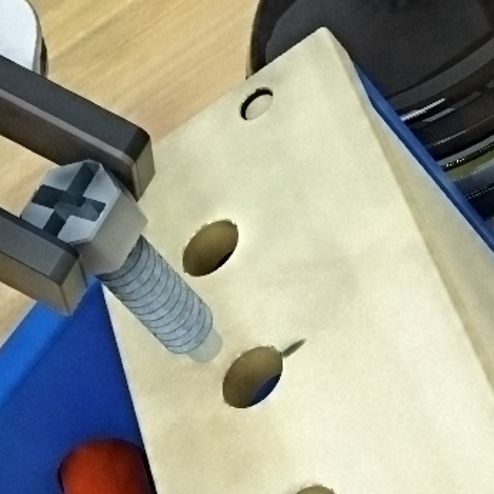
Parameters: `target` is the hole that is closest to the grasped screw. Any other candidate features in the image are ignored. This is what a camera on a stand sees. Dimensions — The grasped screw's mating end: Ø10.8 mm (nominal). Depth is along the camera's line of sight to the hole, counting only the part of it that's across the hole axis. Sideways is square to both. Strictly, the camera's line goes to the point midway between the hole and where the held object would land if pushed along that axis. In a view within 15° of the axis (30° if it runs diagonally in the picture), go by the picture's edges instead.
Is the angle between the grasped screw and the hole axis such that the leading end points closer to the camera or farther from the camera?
farther
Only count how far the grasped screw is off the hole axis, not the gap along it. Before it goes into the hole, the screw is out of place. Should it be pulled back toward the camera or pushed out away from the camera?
Pushed out
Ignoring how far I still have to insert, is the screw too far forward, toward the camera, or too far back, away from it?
It's too far forward.
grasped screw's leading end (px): (206, 347)
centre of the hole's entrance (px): (251, 376)
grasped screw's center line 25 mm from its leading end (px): (143, 281)
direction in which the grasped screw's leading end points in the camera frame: [0.39, 0.48, 0.79]
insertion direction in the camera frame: [0.50, 0.53, 0.68]
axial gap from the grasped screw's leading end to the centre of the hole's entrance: 18.5 mm
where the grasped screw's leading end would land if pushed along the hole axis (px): (260, 397)
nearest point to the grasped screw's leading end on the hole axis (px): (198, 326)
